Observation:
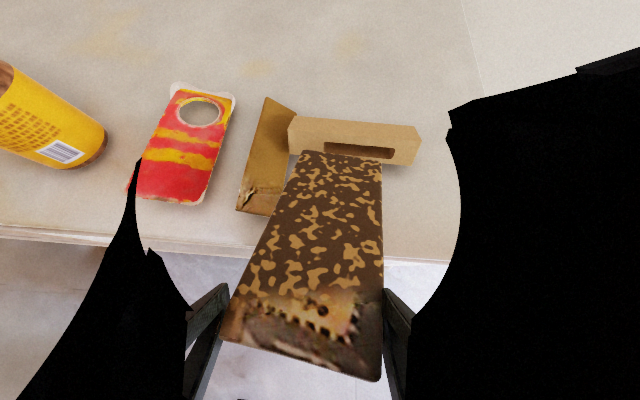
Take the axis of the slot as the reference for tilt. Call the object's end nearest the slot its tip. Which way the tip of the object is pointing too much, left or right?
It points too much to the right.

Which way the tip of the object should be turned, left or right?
It should be turned to the left.

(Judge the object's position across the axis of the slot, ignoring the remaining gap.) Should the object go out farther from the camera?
Yes

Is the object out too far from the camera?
No

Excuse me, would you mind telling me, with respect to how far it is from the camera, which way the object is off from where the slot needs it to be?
Too near the camera

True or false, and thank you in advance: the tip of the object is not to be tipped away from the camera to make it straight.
False

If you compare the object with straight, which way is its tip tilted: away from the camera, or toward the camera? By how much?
Toward the camera, 3.4 degrees

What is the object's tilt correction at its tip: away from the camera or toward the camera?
The tip needs 3.4° away from the camera.

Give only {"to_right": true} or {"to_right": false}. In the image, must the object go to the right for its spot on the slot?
{"to_right": true}
